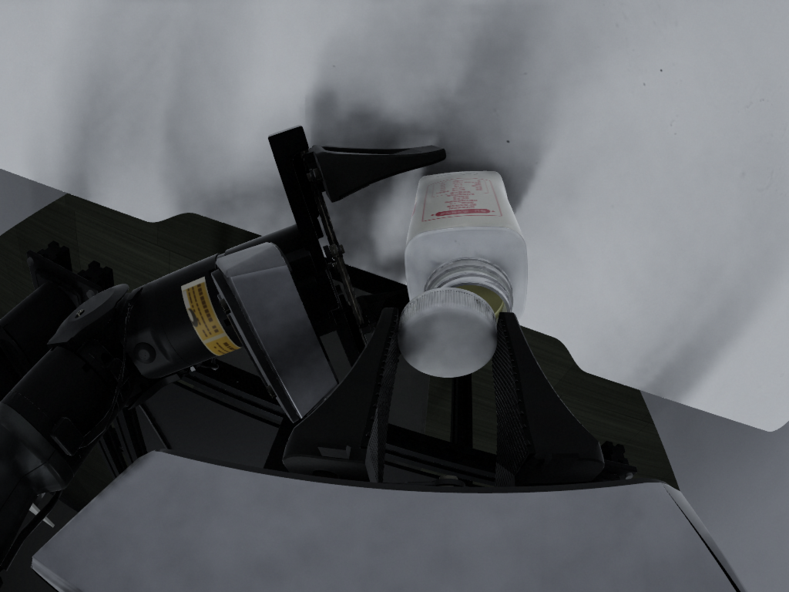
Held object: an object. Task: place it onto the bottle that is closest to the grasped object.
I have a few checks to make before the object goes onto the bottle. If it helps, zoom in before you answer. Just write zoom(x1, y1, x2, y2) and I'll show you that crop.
zoom(340, 190, 580, 430)
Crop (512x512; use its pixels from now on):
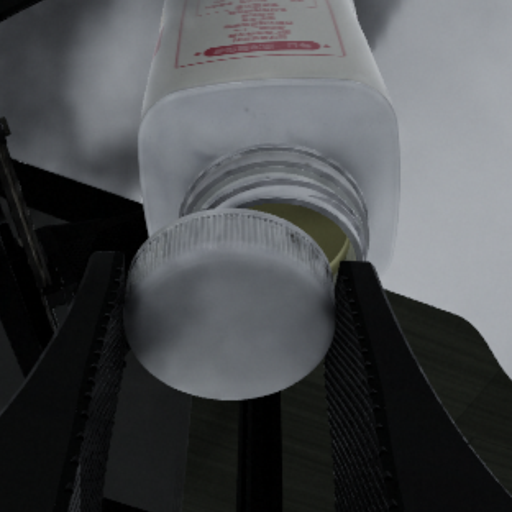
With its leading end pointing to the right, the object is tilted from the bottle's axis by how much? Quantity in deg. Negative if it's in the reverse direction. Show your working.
Leading end at (230, 291)
10 mm back along its center line: (229, 327)
If it were straight, that would be at (229, 325)
The difference has a component of 0.5 px to the right
At about 5.47 px/mm, that's 0.5 / 5.47 = 0.1 mm
Its back end leans asin(0.1 / 10) = 1° that way, so its leading end points to the left
Answer: -1
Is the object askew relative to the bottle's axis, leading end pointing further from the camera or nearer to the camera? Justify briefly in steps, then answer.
If it were straight, the object would be seen about 38° from end-on
It's seen about 41° from end-on
Its back end leans 41 - 38 = 3° further from the camera, so its leading end points nearer to the camera
Answer: nearer
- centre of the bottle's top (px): (275, 274)
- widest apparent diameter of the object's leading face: 206 px
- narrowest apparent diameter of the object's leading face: 156 px
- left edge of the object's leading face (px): (127, 293)
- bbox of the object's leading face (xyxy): [127, 207, 333, 363]
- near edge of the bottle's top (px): (275, 196)
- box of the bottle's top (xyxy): [186, 197, 365, 342]
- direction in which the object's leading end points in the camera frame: [0.11, -0.60, 0.79]
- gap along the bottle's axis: 5.5 mm
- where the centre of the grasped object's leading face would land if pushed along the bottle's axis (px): (230, 274)
